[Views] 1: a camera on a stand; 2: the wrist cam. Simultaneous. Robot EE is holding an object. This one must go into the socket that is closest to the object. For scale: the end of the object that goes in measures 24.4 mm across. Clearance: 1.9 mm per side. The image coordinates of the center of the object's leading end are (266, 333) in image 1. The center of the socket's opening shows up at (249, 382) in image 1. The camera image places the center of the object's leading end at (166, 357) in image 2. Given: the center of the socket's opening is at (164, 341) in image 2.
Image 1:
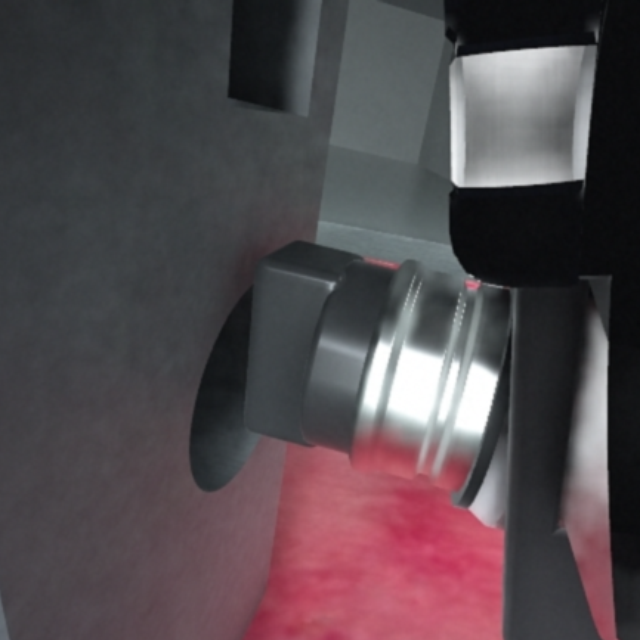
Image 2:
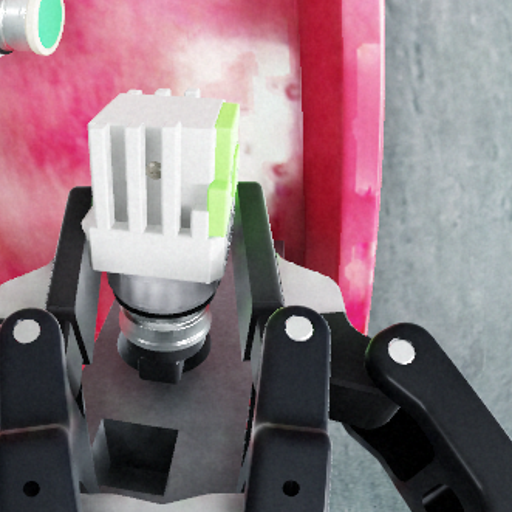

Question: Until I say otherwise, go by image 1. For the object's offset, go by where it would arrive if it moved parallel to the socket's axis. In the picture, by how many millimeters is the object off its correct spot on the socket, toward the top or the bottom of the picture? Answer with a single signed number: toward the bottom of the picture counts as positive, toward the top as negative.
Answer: -6.3 mm

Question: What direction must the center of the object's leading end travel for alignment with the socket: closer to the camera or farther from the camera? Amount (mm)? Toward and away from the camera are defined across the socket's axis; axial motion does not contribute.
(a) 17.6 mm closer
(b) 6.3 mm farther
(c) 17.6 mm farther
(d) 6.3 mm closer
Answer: b

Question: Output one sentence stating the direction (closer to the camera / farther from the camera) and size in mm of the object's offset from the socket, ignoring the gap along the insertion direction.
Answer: The object is 6.3 mm closer to the camera.
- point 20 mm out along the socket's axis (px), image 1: (399, 424)
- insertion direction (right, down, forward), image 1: [-0.96, -0.26, 0.06]
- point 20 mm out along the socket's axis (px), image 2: (162, 288)
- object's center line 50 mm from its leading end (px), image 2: (163, 198)
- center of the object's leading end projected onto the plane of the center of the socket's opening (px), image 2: (166, 362)
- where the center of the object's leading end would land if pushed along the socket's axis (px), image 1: (247, 328)
